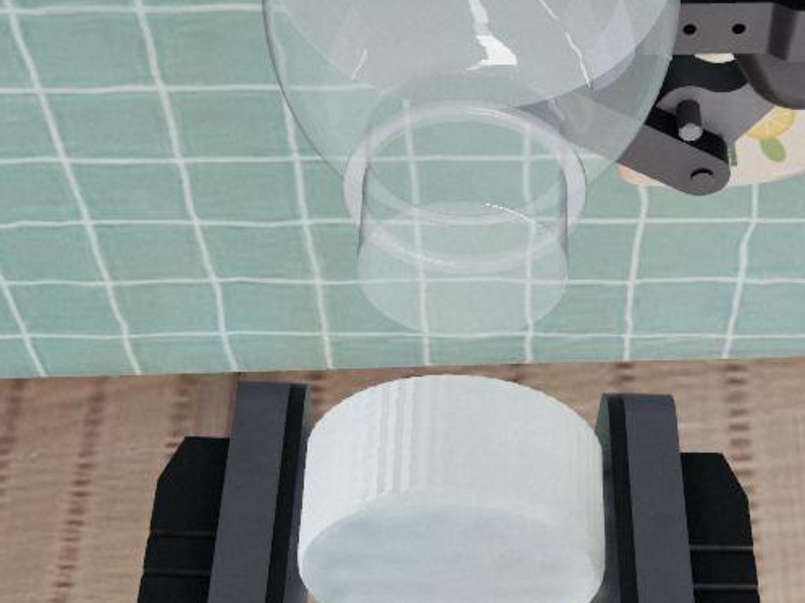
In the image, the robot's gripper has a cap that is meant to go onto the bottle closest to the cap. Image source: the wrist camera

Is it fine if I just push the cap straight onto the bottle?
No. Move the cap 12.1 mm away from the camera. Then push it straight on.

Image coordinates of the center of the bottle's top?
(462, 275)

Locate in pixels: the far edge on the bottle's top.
(460, 340)

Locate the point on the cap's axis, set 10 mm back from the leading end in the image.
(451, 546)

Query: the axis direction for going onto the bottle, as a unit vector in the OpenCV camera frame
[0.01, -0.82, 0.58]

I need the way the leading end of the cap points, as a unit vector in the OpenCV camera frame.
[0.02, -0.80, 0.59]

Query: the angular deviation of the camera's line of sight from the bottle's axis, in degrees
50 deg

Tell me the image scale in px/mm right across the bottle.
8.2

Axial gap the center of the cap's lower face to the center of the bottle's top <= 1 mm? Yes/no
no

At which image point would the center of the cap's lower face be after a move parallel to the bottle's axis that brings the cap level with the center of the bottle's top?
(461, 208)
